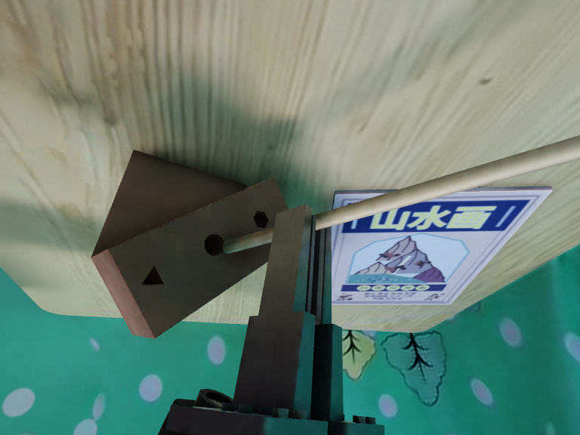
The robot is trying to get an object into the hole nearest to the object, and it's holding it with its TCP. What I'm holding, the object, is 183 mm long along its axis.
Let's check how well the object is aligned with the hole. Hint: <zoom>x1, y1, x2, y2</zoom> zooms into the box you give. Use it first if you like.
<zoom>180, 190, 280, 290</zoom>
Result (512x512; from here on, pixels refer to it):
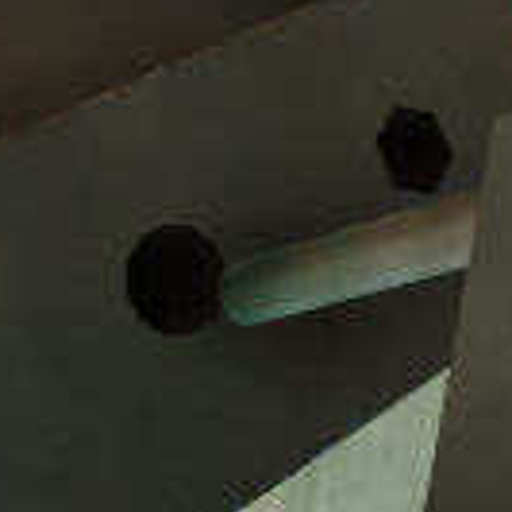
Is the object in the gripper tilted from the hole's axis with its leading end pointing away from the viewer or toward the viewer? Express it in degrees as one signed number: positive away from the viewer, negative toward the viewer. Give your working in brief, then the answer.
Leading end at (238, 295)
30 mm back along its center line: (470, 228)
If it were straight, that would be at (417, 247)
The difference has a component of 61.6 px away from the viewer
At about 9.04 px/mm, that's 61.6 / 9.04 = 6.8 mm
Its tail end leans asin(6.8 / 30) = 13° that way, so its leading end points toward the viewer
Answer: -13
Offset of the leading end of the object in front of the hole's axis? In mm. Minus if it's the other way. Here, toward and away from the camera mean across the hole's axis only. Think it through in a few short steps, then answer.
Leading end at (238, 295), hole at (177, 279)
Gap along the axis ≈ 3.7 mm
Pushed straight in, it lands at (219, 300)
Its miss has a component of 35.3 px away from the viewer
Scale that way ≈ 8.94 px/mm
Offset = 35.3 / 8.94 = 3.9 mm
Answer: -3.9
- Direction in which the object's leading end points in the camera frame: [-0.79, 0.25, 0.56]
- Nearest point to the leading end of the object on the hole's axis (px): (195, 274)
